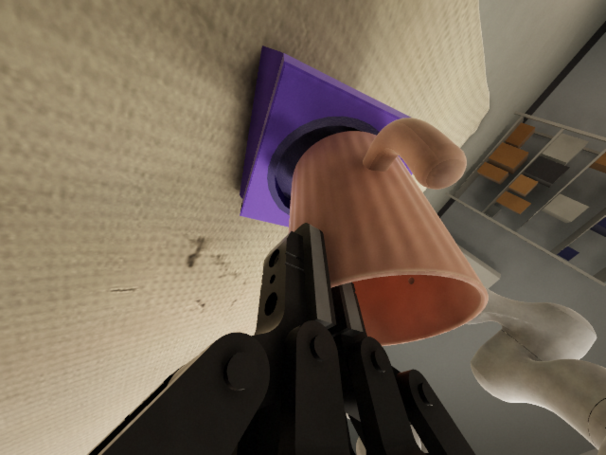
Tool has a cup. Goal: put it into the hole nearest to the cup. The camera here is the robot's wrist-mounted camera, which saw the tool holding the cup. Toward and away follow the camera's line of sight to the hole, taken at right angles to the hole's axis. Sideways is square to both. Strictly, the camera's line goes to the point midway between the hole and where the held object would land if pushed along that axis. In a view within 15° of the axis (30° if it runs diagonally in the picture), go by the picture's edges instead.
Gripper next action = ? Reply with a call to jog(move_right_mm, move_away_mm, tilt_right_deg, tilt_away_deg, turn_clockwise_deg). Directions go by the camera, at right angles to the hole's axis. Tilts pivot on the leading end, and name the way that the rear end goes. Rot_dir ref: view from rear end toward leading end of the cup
jog(-10.3, -0.5, 3, 0, 0)
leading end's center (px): (344, 182)
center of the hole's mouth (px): (329, 181)
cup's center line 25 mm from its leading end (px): (350, 205)
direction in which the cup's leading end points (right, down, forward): [-0.02, -0.74, 0.68]
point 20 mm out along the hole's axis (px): (333, 198)
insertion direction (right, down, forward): [-0.07, -0.73, 0.68]
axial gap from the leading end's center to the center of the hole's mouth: 6 mm
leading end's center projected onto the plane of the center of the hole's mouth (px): (342, 177)
